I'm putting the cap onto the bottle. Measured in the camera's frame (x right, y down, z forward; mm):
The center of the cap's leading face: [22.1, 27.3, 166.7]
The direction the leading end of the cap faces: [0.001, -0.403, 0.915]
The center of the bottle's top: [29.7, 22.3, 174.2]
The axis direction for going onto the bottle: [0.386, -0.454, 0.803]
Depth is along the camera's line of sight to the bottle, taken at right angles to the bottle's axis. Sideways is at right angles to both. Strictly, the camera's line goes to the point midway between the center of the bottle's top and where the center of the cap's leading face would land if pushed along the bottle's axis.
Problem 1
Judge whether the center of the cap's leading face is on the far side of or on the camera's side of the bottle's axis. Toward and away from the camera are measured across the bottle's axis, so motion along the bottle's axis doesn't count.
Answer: Far side

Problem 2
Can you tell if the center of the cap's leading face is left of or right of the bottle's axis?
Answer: Left

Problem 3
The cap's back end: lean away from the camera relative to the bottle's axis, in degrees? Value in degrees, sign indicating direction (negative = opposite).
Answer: -12.1

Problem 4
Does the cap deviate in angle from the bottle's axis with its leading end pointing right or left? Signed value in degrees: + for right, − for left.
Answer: -20.1
